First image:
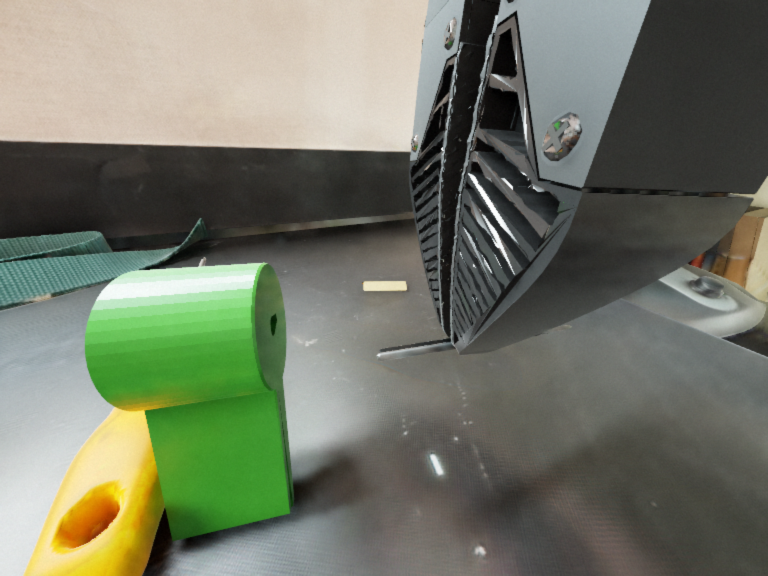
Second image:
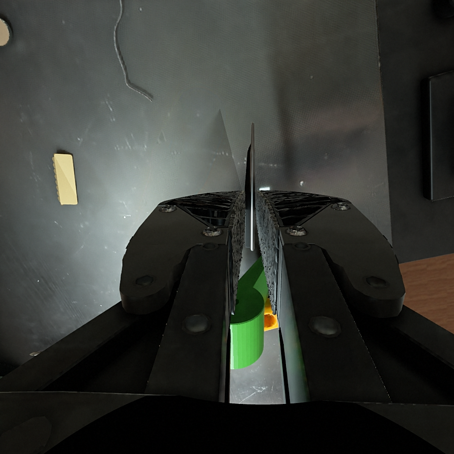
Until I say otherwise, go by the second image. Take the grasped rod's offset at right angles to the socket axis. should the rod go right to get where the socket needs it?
no
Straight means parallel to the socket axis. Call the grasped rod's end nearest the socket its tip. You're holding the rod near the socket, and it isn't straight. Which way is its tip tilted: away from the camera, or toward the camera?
away
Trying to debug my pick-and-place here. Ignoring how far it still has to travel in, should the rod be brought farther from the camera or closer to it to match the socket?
Closer
